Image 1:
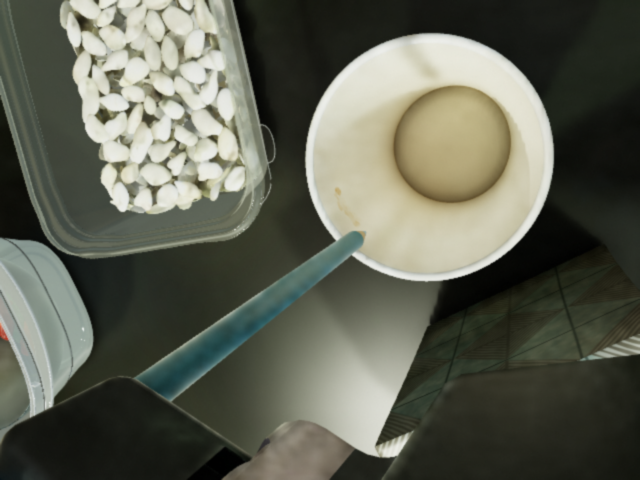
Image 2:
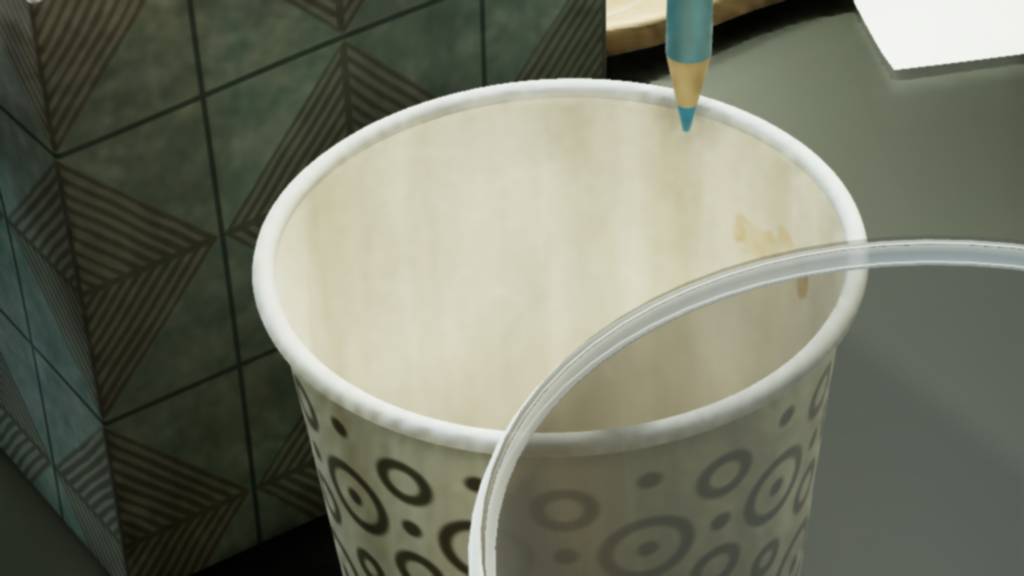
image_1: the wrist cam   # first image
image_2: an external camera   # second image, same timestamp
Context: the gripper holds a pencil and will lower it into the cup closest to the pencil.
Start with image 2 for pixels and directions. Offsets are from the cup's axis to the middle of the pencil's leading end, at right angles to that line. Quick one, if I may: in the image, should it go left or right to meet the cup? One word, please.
left

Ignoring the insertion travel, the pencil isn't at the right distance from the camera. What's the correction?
Bring it closer to the camera.

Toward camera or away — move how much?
27.5 mm toward the camera.

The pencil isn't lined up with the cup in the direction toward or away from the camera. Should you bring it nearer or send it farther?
Nearer
